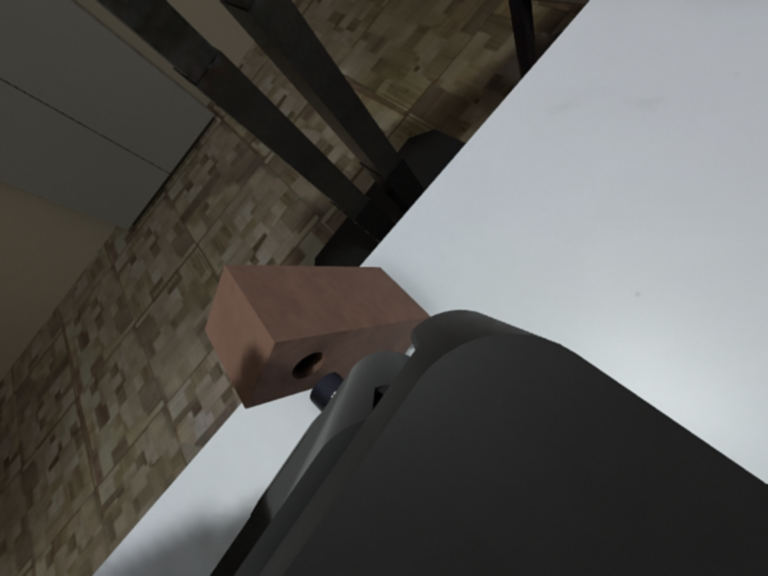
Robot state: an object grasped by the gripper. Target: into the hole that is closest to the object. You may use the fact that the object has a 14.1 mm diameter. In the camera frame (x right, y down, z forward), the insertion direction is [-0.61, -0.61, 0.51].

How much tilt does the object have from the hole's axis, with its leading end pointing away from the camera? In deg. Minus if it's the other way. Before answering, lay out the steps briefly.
Leading end at (323, 386)
10 mm back along its center line: (340, 403)
If it were straight, that would be at (337, 406)
The difference has a component of 0.3 px nearer to the camera
At about 0.99 px/mm, that's 0.3 / 0.99 = 0.3 mm
Its tail end leans asin(0.3 / 10) = 2° that way, so its leading end points further from the camera
=> 2
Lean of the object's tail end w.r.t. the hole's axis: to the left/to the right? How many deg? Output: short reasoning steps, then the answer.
Leading end at (323, 386)
10 mm back along its center line: (340, 403)
If it were straight, that would be at (337, 406)
The difference has a component of 4.2 px to the right
At about 2.82 px/mm, that's 4.2 / 2.82 = 1.5 mm
Its tail end leans asin(1.5 / 10) = 9° that way, so its leading end points to the left
=> Right, 9°
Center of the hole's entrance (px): (309, 365)
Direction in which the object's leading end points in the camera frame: [-0.71, -0.51, 0.48]
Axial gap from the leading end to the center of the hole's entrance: 10.8 mm
